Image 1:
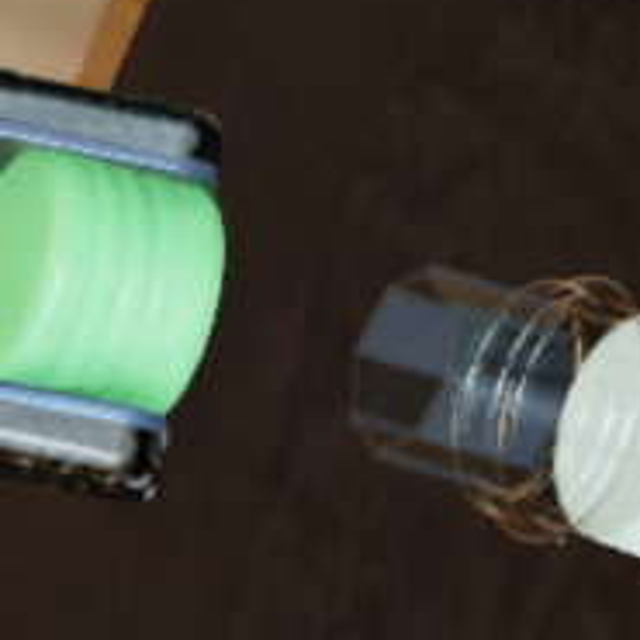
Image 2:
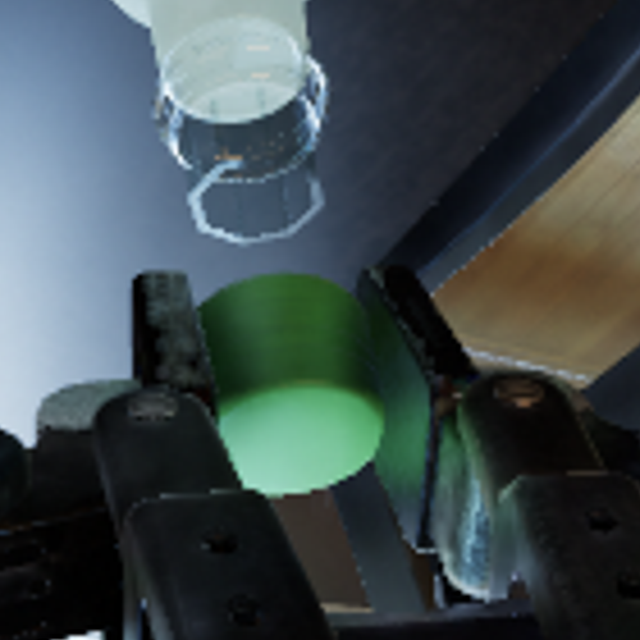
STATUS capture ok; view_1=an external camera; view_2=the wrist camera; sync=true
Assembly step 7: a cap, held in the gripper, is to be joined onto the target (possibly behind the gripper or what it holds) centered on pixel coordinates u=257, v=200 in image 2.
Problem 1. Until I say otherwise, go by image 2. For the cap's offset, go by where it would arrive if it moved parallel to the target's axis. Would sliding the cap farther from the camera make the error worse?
No

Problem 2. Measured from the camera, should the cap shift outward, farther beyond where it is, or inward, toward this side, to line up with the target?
Outward

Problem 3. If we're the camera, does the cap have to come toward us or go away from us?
away from us

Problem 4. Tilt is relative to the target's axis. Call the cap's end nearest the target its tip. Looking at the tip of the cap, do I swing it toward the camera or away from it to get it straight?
Toward

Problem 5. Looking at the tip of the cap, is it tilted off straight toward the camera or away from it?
Away

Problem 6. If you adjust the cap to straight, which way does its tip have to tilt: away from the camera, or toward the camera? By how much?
Toward the camera, 6 degrees
